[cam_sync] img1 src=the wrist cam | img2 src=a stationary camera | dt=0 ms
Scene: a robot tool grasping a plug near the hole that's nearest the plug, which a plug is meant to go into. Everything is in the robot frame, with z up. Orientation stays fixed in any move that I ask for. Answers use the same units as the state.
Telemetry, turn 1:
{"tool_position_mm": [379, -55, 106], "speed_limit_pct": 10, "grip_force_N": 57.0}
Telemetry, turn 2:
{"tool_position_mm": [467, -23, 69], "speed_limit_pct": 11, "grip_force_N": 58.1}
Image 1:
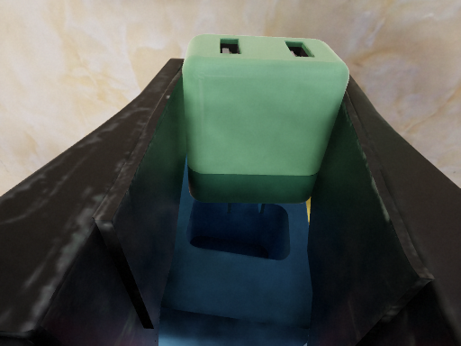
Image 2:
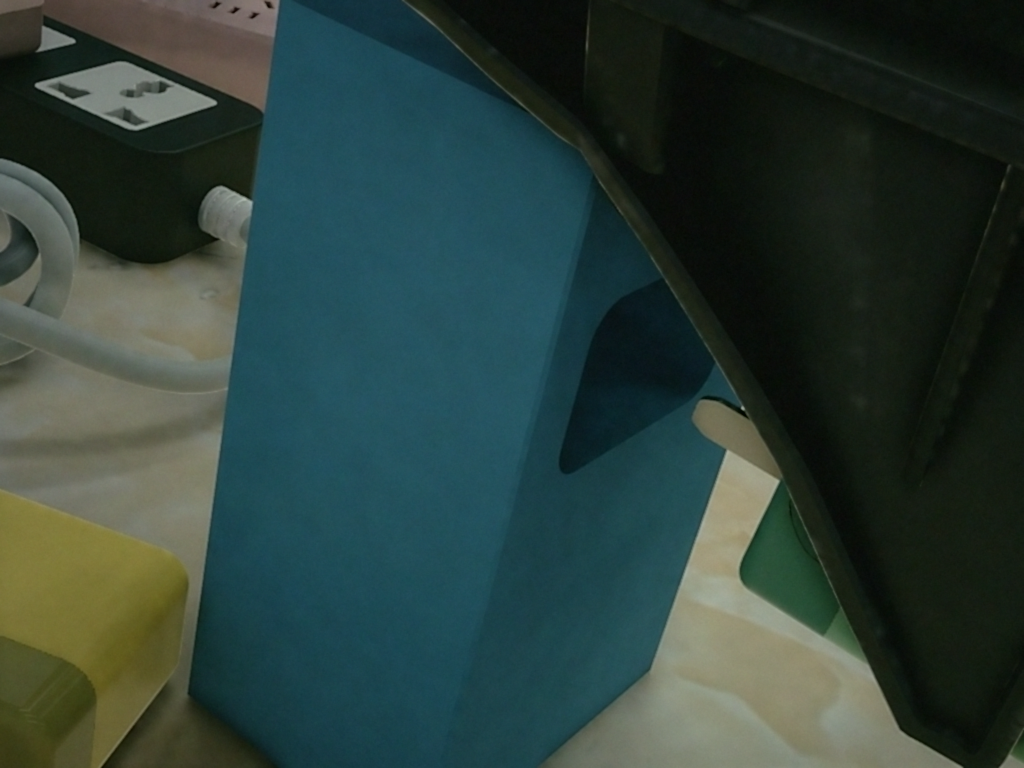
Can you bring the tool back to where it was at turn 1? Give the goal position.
[379, -55, 106]

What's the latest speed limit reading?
11%

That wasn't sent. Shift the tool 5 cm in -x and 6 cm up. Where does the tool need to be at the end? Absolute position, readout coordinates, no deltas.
[417, -23, 129]
